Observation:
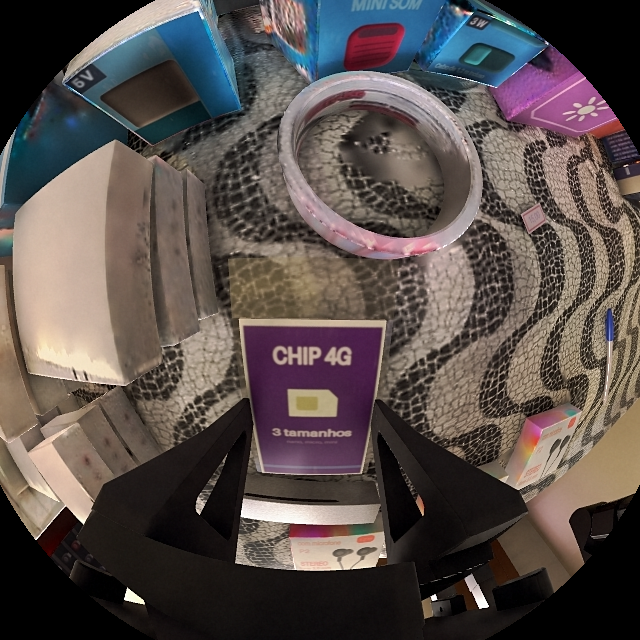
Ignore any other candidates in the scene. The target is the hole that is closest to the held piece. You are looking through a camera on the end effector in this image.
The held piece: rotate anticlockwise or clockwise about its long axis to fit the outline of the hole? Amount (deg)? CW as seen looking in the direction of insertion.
0.0 deg
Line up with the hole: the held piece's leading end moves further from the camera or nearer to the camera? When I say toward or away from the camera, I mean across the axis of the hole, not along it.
further
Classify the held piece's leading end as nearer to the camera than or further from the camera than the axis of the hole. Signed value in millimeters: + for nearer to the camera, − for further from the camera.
3.4
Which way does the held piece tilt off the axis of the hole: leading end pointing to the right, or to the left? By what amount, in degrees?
right, 3.4 deg
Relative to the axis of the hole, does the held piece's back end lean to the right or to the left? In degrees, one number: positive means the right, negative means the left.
-3.4
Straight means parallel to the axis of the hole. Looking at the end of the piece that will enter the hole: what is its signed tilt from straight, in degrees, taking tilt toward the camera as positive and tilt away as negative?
-8.0°
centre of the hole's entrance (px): [290, 499]
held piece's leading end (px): [311, 473]
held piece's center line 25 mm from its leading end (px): [311, 445]
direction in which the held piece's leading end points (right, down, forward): [-0.02, 0.95, 0.31]
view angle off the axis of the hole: 38.5 deg
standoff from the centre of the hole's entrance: 30.2 mm
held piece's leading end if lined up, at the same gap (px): [291, 468]
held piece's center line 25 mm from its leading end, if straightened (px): [314, 440]
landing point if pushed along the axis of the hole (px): [309, 504]
